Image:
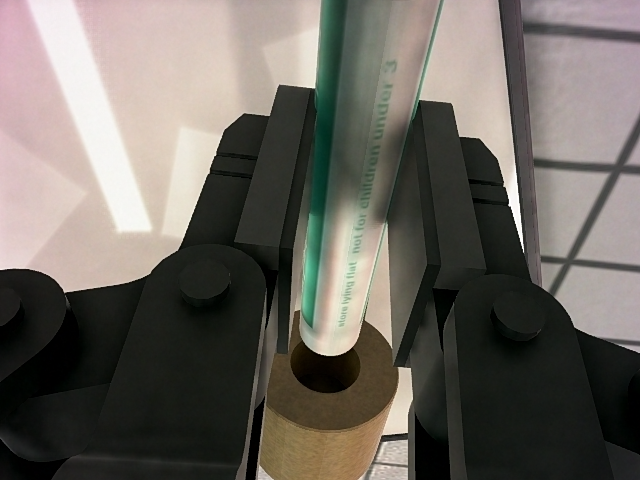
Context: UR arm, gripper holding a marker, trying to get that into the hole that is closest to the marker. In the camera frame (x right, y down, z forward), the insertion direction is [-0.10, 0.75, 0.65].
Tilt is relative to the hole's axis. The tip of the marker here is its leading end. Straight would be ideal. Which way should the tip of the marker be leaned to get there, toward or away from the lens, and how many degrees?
Toward the lens, 10.2°
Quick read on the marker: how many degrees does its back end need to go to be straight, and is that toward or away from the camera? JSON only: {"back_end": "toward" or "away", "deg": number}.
{"back_end": "away", "deg": 10.2}
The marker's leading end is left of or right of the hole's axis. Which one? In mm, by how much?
left, 0.5 mm
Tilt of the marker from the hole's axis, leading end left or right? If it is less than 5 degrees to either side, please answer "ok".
ok
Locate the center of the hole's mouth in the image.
(325,362)
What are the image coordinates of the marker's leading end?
(329,330)
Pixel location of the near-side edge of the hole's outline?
(320,392)
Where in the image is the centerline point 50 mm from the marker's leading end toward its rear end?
(351,191)
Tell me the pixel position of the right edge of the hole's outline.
(360,368)
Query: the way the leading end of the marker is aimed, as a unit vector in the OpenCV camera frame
[-0.07, 0.63, 0.77]
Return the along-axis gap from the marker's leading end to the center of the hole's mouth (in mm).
13.5 mm
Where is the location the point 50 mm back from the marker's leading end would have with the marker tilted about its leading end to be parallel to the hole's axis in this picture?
(357,161)
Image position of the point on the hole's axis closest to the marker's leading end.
(331,330)
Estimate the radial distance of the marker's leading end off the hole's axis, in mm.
0.6 mm
